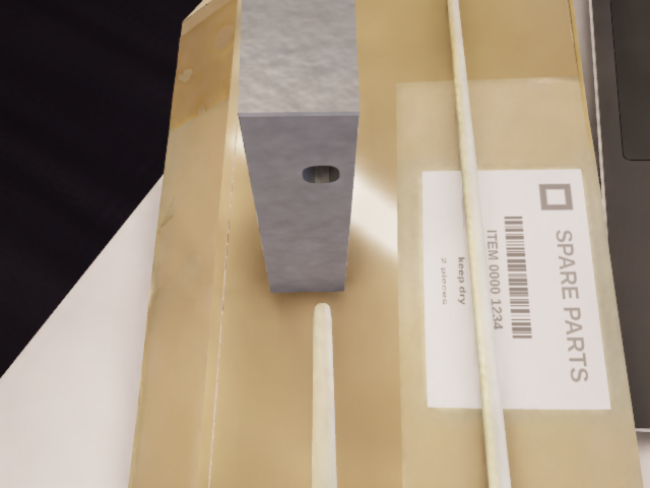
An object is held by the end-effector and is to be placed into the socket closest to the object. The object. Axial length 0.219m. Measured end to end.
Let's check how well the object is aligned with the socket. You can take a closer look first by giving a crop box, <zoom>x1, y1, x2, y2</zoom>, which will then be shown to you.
<zoom>130, 110, 470, 450</zoom>
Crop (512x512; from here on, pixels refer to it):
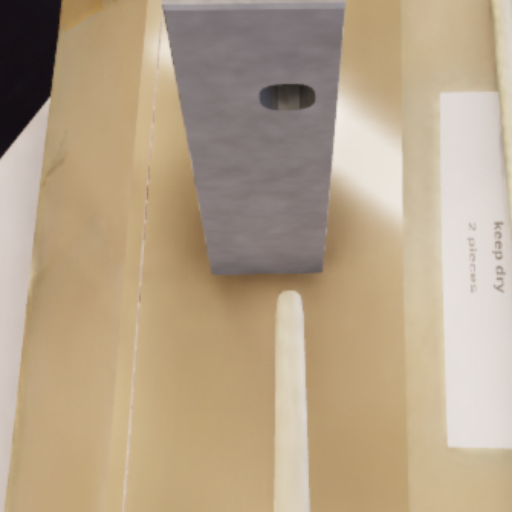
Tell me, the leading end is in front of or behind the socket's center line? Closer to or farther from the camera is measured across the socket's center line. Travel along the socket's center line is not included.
behind
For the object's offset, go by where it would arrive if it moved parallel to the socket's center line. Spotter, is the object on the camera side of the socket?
No
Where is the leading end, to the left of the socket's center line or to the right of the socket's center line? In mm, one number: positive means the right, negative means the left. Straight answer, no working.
0
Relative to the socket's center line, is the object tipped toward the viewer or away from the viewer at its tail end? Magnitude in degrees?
toward, 15 degrees
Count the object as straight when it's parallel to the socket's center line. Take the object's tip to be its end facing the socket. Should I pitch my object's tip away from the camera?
No.
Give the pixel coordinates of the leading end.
(289, 294)
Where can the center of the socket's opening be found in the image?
(287, 97)
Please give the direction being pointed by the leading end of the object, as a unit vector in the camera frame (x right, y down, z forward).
[-0.01, -0.78, 0.63]
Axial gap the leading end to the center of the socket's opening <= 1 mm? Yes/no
no
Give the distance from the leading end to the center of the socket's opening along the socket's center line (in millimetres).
29 mm
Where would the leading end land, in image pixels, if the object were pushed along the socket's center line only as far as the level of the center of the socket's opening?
(286, 103)
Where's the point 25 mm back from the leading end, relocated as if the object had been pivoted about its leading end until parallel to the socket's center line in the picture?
(292, 484)
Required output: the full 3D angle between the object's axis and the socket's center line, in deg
15 degrees
